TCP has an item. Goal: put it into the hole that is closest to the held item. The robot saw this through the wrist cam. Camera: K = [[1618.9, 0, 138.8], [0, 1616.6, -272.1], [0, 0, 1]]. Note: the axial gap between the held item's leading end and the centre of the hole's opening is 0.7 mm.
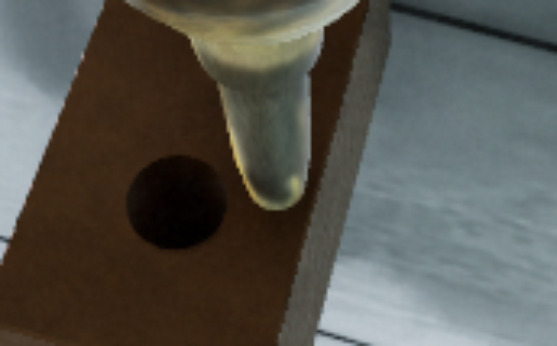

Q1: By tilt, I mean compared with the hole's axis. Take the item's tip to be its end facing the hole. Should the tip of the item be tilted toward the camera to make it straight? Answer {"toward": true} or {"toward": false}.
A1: {"toward": true}
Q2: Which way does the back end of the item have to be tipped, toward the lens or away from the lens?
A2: Away from the lens
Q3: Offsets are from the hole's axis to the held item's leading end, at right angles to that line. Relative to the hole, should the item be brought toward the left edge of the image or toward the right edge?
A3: It should be brought toward the left edge.
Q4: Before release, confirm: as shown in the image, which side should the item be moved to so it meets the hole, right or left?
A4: Left
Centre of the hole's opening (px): [176, 201]
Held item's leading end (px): [276, 186]
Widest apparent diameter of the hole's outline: 102 px
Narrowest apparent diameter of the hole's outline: 93 px
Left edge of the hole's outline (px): [126, 210]
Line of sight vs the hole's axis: 29 degrees
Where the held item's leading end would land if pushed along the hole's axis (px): [277, 189]
